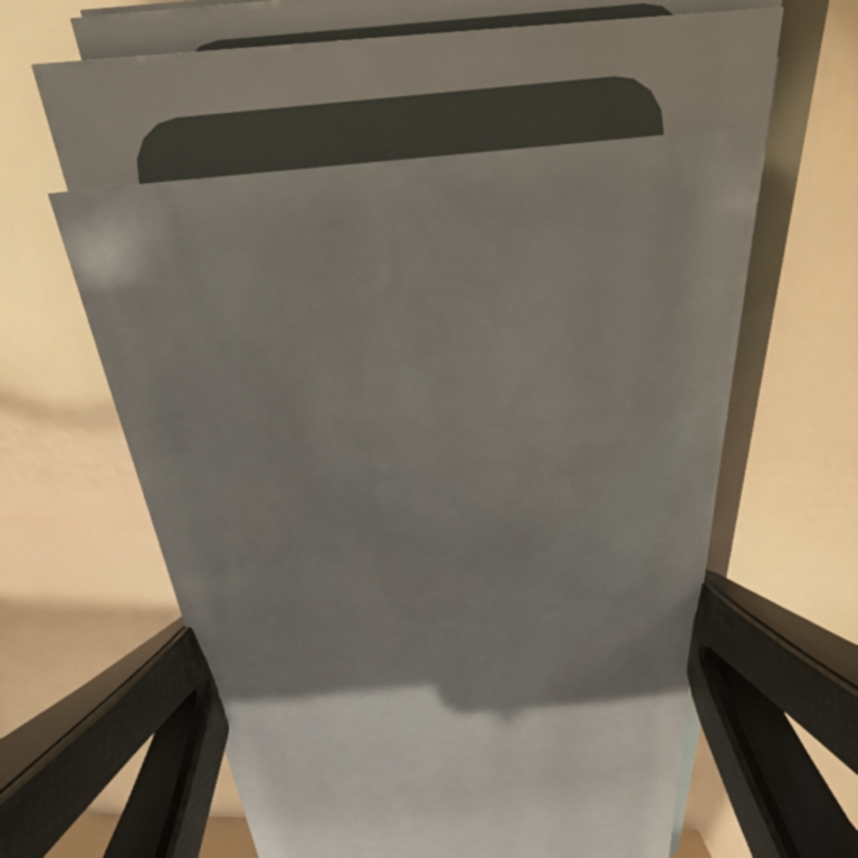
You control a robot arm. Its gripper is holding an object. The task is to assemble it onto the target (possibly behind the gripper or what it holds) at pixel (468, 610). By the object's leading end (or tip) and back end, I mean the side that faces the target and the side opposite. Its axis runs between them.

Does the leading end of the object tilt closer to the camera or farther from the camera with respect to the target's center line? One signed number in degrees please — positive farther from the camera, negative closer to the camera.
1
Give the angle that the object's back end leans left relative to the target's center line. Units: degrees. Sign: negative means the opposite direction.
0
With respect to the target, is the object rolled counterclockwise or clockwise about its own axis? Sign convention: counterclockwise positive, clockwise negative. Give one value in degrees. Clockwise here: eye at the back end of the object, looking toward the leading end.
0
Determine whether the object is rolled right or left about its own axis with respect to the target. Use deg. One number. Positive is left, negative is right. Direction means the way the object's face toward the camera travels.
0
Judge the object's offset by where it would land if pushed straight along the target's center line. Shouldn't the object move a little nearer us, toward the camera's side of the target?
Yes
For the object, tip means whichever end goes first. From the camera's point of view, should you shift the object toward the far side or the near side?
The near side
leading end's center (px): (452, 652)
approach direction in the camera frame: [-0.03, -0.39, 0.92]
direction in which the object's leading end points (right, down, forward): [-0.03, -0.37, 0.93]
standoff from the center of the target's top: 5 mm
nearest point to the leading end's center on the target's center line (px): (471, 631)
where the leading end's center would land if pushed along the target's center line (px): (450, 631)
